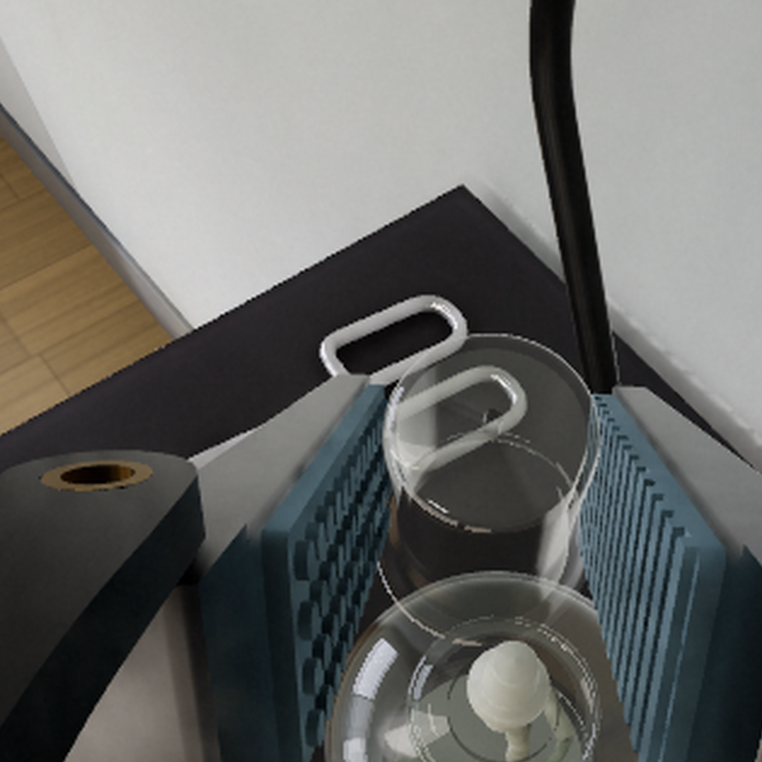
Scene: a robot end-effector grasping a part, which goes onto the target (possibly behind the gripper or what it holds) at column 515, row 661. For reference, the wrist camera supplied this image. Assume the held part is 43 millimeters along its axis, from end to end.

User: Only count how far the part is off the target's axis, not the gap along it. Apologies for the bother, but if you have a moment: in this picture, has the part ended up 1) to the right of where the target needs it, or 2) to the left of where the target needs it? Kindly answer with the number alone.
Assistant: 2
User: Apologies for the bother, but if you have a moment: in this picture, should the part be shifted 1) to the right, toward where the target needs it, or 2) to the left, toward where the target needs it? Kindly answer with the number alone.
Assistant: 1
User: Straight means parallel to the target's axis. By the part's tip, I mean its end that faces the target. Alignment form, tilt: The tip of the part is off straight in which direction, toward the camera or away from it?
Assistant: The tip is off straight by 9° away from the camera.
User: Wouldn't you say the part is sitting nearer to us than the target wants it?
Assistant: No
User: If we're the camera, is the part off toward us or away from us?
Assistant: away from us
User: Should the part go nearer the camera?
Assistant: Yes
